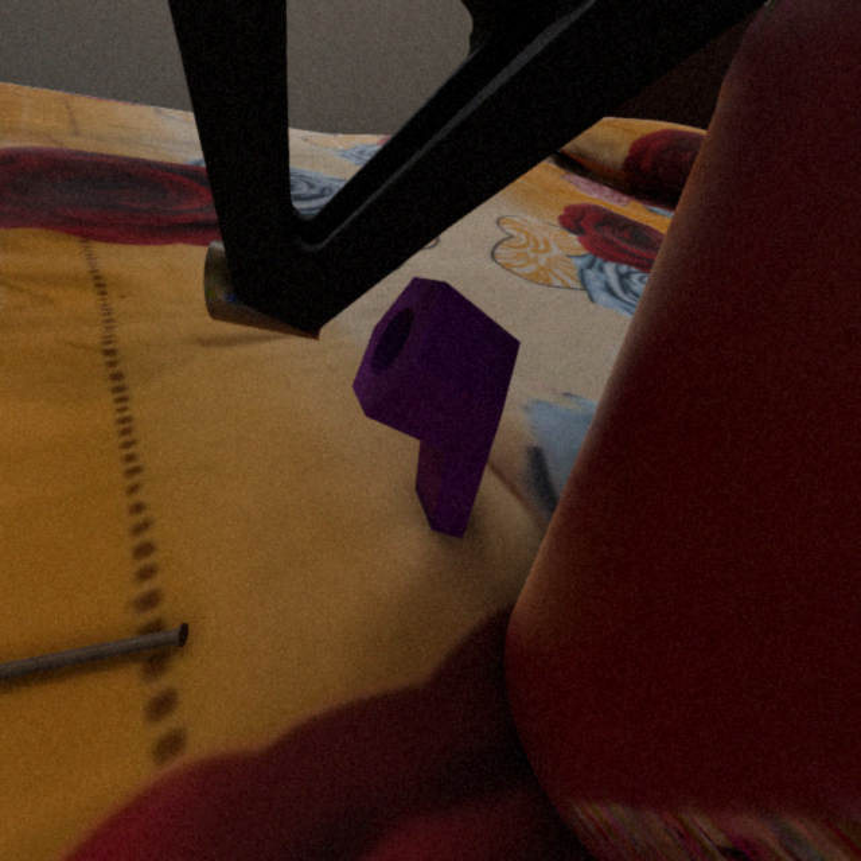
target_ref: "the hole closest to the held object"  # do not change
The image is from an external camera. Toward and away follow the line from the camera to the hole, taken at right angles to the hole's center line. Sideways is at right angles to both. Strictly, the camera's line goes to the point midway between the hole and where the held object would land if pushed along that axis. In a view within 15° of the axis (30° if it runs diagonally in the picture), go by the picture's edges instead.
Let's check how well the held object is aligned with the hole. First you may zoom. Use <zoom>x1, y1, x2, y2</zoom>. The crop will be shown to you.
<zoom>160, 120, 500, 460</zoom>
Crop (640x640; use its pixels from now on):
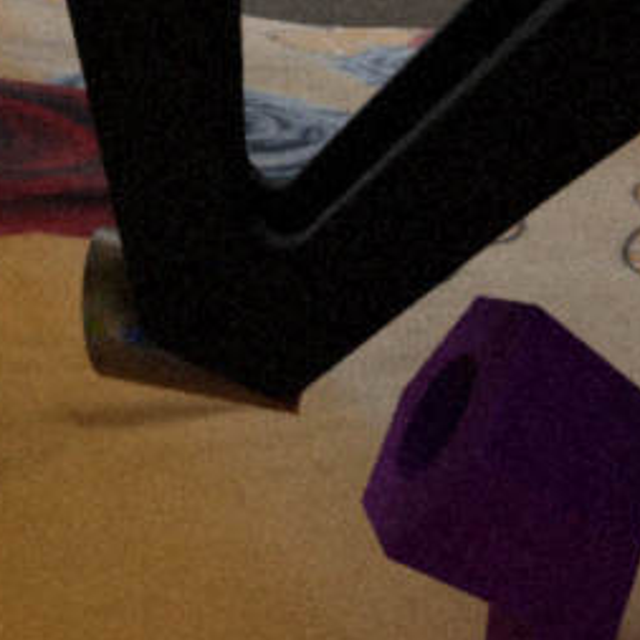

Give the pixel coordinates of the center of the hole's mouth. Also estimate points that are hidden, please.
(433, 417)

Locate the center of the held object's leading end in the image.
(305, 350)

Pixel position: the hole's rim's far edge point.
(415, 406)

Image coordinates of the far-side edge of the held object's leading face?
(306, 348)

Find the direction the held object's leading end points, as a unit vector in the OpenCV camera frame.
[0.93, 0.11, 0.34]

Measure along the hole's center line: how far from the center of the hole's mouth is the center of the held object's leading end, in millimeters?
16.0 mm

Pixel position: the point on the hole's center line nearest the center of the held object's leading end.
(313, 343)

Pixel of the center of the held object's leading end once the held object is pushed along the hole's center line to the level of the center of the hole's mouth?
(422, 420)

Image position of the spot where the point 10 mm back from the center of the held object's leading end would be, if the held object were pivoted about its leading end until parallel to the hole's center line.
(217, 298)

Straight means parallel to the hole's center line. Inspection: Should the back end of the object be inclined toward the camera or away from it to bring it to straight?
The back end should be inclined 7° toward the camera.

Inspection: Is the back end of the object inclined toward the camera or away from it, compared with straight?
The back end is inclined 7° away from the camera.

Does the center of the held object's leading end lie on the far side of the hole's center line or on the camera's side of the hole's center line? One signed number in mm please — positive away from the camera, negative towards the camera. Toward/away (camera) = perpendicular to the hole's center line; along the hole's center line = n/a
3.4

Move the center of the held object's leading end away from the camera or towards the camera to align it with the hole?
towards

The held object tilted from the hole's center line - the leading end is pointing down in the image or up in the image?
up

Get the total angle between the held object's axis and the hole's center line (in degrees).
20 degrees
